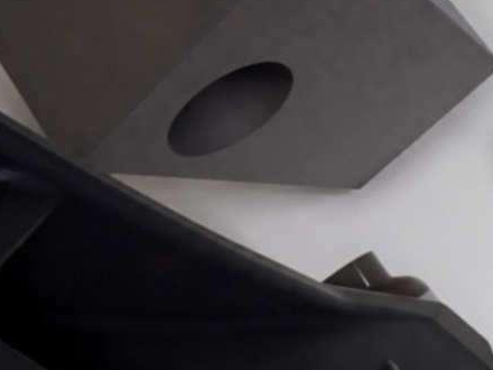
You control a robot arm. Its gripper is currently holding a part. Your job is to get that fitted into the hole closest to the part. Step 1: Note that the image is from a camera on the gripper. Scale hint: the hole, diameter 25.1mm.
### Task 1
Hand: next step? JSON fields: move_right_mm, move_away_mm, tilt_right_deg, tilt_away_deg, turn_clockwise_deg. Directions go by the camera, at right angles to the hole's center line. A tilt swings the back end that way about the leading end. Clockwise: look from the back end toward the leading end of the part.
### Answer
{"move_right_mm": 2.5, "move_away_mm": 1.6, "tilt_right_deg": -1, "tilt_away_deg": -5, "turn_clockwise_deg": 0}
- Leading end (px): [333, 280]
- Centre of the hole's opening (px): [232, 111]
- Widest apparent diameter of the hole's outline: 144 px
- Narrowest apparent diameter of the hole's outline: 64 px
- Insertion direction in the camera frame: [-0.59, -0.78, 0.20]
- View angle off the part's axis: 83.9°
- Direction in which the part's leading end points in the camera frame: [-0.60, -0.80, 0.11]
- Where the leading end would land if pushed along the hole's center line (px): [218, 115]
